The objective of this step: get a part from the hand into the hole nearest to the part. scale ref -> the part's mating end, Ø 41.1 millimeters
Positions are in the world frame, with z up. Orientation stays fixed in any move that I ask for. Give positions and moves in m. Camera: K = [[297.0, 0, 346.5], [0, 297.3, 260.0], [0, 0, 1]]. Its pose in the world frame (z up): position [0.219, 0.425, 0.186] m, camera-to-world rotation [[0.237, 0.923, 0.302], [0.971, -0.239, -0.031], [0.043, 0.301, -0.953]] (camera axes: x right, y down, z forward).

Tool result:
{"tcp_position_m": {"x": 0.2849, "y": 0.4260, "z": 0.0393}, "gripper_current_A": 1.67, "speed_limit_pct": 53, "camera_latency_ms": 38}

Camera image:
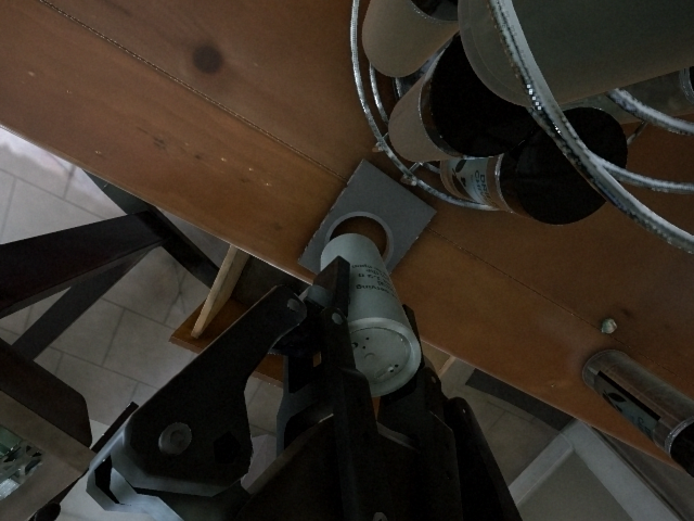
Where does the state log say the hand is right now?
{"x": 0.2849, "y": 0.4260, "z": 0.0393}
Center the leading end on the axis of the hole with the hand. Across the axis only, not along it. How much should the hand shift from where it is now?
{"x": -0.0040, "y": 0.0086, "z": 0.0000}
